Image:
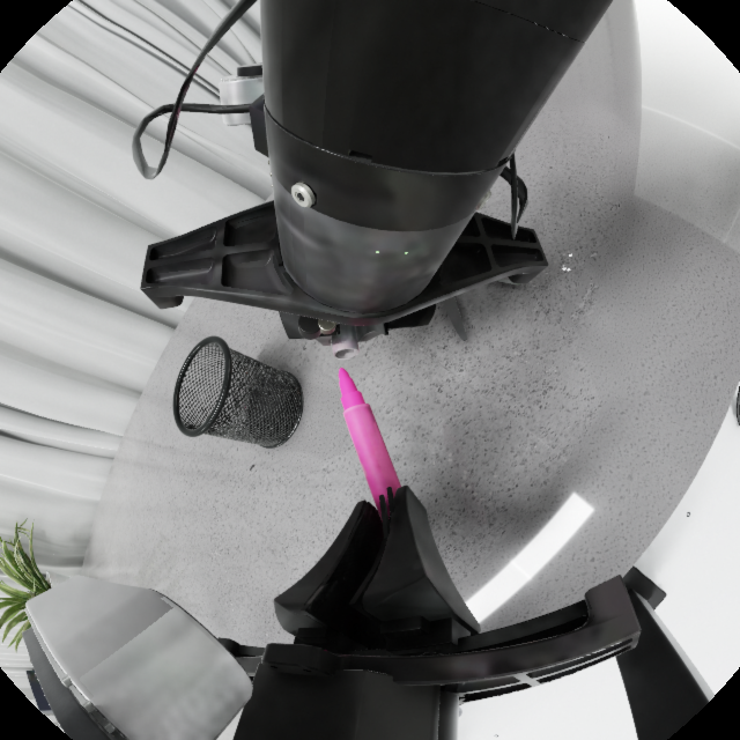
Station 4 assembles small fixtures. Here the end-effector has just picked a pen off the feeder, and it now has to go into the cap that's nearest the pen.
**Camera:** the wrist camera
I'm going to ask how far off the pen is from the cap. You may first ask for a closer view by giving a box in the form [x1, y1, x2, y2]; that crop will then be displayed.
[260, 310, 380, 430]
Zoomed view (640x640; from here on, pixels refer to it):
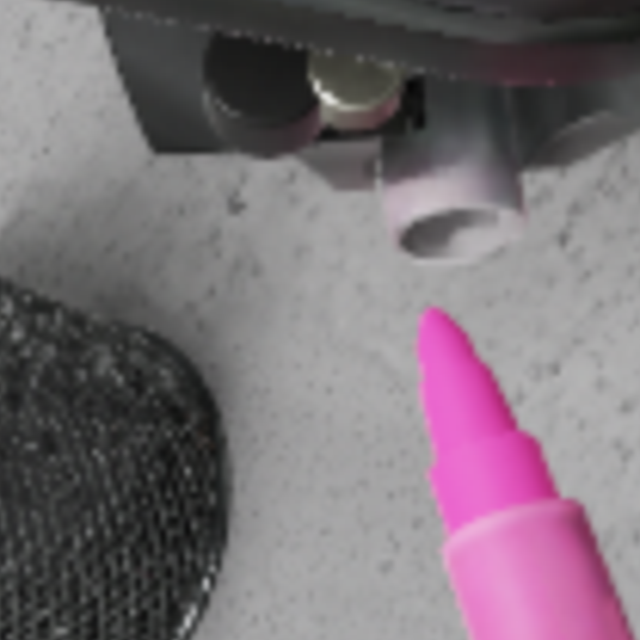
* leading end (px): [430, 309]
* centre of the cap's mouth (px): [457, 235]
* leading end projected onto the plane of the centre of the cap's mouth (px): [418, 226]
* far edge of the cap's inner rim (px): [459, 259]

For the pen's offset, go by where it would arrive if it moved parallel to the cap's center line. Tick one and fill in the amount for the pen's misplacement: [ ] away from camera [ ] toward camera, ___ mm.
Toward camera, 3.6 mm

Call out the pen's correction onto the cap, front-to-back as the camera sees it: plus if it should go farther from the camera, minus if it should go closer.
+3.6 mm

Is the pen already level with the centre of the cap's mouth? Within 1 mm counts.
no
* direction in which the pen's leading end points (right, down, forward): [-0.34, -0.87, 0.37]
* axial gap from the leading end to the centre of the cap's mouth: 9.6 mm
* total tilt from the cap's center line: 11°
